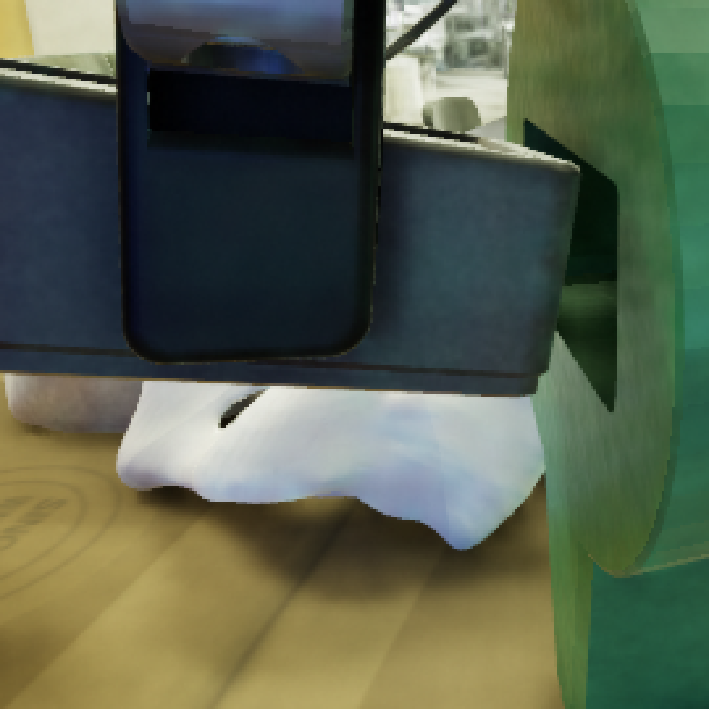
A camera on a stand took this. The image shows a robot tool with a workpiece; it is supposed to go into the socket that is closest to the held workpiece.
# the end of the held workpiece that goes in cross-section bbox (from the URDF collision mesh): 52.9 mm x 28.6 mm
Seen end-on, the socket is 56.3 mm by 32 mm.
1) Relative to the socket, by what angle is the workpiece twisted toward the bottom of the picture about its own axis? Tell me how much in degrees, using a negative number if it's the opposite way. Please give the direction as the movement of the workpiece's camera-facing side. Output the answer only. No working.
-6.5
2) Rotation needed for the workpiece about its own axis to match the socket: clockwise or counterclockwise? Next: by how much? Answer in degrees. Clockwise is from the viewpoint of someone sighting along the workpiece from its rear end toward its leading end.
Clockwise, 6.5°
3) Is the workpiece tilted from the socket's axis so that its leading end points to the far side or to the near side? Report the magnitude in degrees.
Far side, 2.4°
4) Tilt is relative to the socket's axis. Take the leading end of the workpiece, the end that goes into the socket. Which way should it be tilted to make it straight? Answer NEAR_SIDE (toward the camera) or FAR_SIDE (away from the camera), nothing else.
NEAR_SIDE
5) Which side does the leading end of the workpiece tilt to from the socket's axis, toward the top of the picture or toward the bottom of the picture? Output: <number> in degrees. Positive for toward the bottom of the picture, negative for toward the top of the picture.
11.3
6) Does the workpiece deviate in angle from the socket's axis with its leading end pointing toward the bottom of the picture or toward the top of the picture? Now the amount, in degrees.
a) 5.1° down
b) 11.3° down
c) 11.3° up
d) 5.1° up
b
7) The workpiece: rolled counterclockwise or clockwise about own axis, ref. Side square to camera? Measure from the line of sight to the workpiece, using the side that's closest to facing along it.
Clockwise
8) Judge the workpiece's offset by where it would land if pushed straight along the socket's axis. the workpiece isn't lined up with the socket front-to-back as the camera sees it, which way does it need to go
back, away from the camera
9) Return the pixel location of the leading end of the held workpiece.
(524, 245)
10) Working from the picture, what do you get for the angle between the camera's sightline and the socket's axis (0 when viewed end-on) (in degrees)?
76.6°
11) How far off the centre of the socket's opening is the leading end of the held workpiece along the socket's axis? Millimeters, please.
7.2 mm
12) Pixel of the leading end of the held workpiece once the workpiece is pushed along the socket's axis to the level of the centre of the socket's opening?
(573, 241)
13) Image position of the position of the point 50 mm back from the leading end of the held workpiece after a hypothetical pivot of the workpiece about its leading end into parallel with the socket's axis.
(121, 278)
